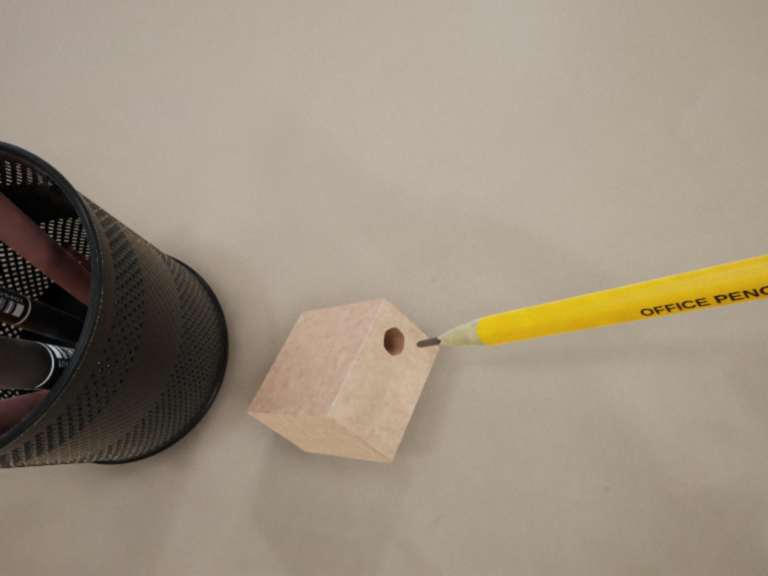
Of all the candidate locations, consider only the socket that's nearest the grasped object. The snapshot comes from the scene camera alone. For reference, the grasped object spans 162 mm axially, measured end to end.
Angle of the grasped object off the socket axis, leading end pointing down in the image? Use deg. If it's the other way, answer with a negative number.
+5
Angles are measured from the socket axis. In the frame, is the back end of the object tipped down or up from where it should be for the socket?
up
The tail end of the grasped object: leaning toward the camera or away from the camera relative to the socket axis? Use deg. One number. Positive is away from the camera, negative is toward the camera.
-1
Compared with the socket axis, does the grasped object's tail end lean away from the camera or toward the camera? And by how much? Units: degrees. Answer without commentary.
toward, 1°
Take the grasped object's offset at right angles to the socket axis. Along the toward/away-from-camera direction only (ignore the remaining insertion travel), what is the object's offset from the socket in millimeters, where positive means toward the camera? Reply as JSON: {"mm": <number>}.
{"mm": -1}
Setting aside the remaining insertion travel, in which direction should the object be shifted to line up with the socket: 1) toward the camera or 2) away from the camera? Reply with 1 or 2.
1
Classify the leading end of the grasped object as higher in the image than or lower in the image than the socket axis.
lower
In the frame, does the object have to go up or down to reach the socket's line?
It has to go up in the frame.
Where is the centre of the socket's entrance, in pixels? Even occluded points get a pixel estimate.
(394, 341)
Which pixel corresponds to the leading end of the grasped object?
(417, 344)
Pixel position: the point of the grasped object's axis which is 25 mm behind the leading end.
(485, 331)
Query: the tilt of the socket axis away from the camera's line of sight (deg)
42°
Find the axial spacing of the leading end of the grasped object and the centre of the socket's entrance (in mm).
9 mm
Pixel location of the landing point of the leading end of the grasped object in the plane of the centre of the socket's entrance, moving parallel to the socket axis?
(396, 346)
